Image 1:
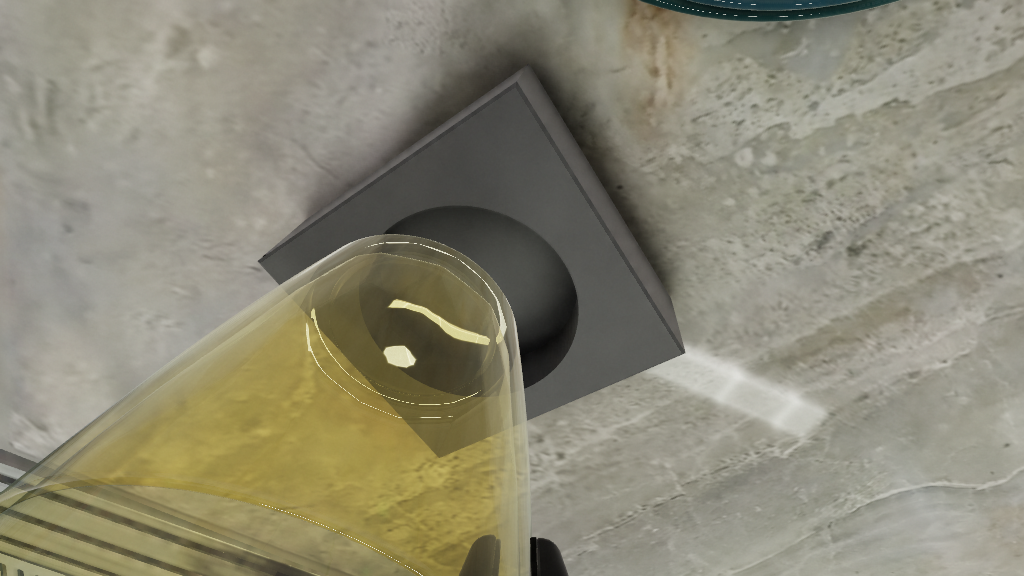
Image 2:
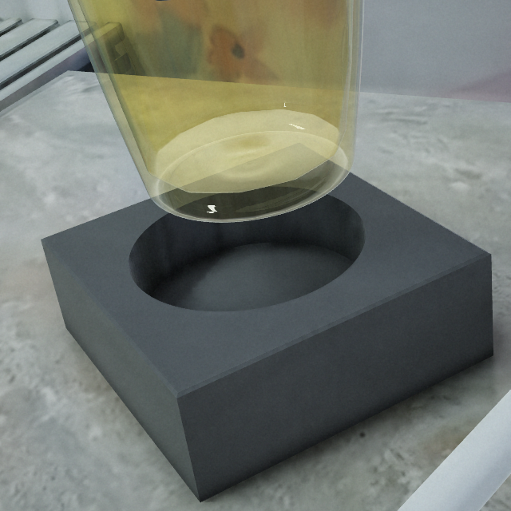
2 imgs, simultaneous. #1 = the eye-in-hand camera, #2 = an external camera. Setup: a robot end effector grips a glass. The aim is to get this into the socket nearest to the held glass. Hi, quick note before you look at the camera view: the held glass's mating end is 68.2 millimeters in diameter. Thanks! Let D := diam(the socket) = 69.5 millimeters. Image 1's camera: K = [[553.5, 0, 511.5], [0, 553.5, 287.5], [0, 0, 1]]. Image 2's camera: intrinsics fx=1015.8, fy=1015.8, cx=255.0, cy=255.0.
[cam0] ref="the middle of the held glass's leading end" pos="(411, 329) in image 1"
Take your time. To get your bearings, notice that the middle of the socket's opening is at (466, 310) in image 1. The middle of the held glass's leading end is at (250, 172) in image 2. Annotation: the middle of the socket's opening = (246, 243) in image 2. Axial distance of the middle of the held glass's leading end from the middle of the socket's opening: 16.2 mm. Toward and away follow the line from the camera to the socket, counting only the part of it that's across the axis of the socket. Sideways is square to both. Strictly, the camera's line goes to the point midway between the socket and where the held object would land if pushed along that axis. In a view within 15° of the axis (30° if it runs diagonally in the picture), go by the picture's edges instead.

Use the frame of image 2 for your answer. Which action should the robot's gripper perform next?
Move the glass 4.5 mm left and 12.4 mm to the near side. Then push it straight in.
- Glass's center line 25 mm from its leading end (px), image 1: (385, 385)
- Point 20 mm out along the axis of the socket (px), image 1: (453, 347)
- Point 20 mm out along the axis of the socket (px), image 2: (236, 182)
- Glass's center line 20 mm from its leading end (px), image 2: (239, 110)
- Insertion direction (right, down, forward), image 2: [0.14, 0.85, 0.51]
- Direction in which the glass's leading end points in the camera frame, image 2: [0.15, 0.84, 0.51]
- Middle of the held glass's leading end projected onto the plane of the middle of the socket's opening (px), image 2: (258, 220)
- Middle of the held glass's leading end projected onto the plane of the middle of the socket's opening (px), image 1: (425, 301)
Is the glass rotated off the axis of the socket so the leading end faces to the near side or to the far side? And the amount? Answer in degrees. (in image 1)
1° to the near side
